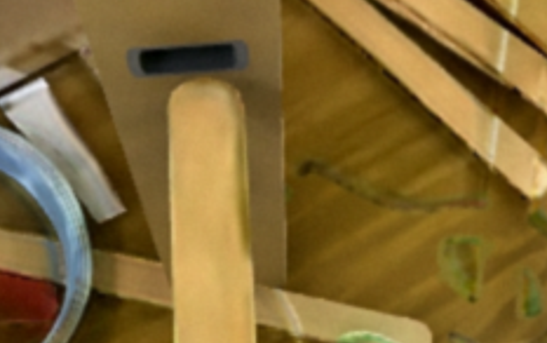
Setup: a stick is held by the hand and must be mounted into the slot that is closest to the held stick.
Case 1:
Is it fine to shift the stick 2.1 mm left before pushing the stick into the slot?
Not yet. Roll the stick 7° counterclockwise, as seen from its rear end. Then make that move, and guide it straight in.
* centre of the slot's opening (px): (188, 59)
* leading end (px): (205, 79)
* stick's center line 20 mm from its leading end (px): (210, 222)
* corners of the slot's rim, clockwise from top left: (136, 50), (235, 43), (237, 67), (142, 74)
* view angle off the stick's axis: 54°
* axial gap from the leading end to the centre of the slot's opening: 3.5 mm
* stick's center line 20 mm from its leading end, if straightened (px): (209, 222)
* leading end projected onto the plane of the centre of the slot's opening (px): (204, 56)
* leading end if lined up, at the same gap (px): (188, 82)
